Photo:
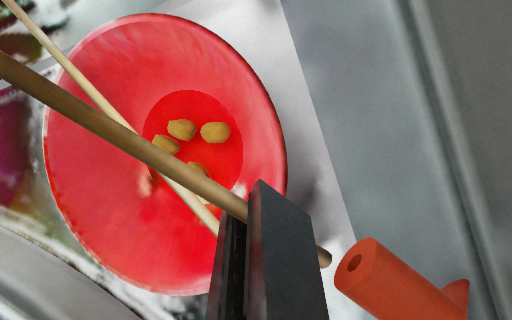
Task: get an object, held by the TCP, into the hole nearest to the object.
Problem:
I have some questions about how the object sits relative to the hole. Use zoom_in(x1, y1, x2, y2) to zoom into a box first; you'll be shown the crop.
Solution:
zoom_in(290, 210, 390, 310)
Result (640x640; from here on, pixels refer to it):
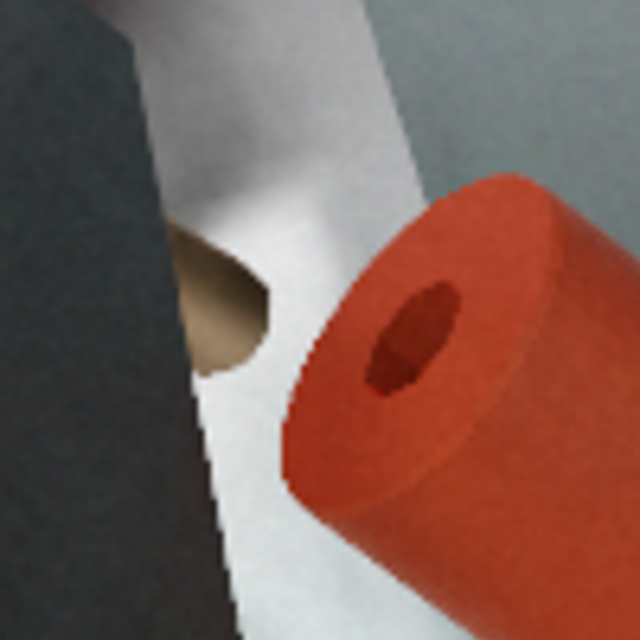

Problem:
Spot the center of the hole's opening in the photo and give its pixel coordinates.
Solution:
[412, 338]

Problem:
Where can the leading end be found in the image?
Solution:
[240, 330]

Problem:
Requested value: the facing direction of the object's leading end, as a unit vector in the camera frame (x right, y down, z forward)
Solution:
[0.74, 0.50, 0.46]

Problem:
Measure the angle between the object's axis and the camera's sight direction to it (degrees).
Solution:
50

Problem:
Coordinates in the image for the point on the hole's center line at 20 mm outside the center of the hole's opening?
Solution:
[133, 126]

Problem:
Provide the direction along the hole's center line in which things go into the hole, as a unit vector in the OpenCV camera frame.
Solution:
[0.78, 0.60, 0.17]

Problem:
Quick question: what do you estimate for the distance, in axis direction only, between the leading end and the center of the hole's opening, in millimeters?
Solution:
6.8

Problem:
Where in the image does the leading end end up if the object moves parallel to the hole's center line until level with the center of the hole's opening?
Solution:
[332, 399]

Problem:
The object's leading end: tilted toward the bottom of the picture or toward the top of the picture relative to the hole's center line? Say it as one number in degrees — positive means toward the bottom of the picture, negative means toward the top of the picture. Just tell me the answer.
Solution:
-4

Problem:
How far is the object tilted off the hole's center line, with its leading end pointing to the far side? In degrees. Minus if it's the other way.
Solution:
17

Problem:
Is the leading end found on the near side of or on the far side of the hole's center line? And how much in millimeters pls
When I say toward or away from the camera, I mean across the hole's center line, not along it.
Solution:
3.6 mm to the far side
